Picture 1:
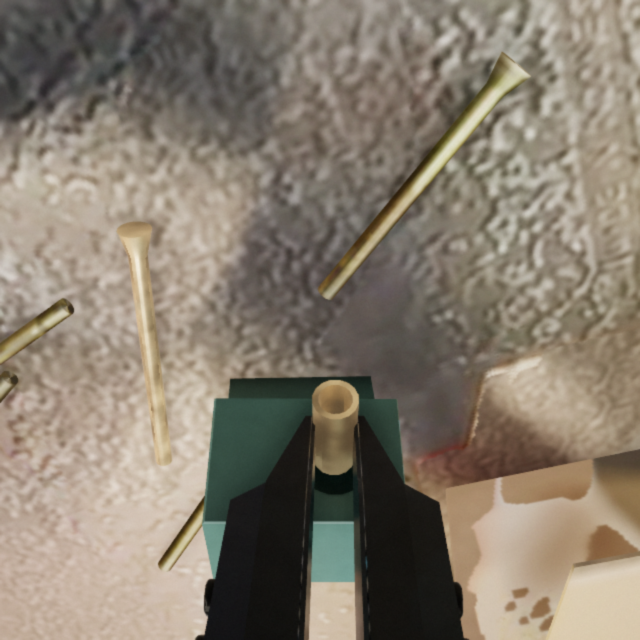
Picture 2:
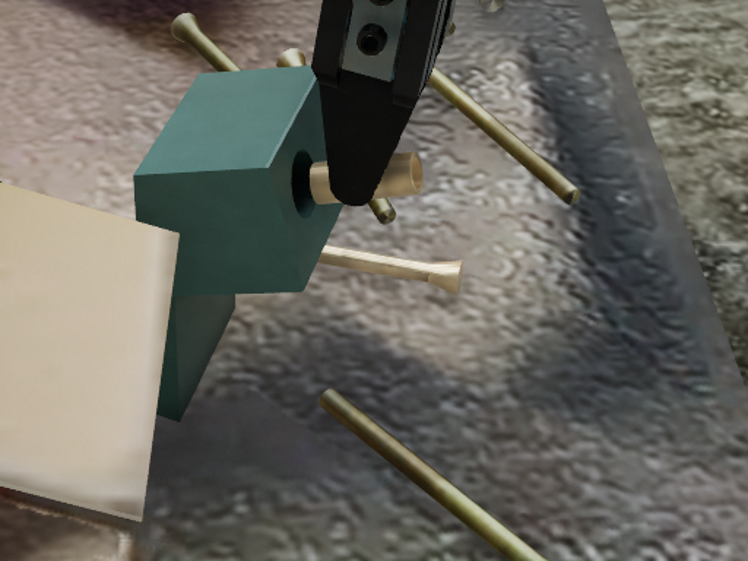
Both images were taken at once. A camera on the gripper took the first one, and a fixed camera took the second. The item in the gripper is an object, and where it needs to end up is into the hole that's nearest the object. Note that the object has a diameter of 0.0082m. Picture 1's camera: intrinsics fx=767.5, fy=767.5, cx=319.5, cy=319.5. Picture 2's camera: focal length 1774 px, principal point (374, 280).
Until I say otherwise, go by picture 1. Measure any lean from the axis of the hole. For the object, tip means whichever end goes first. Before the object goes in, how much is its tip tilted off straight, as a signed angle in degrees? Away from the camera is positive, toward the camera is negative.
+2.5°

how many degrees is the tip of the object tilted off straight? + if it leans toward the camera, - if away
-2.5°

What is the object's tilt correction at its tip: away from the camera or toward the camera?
The tip needs 2.5° toward the camera.
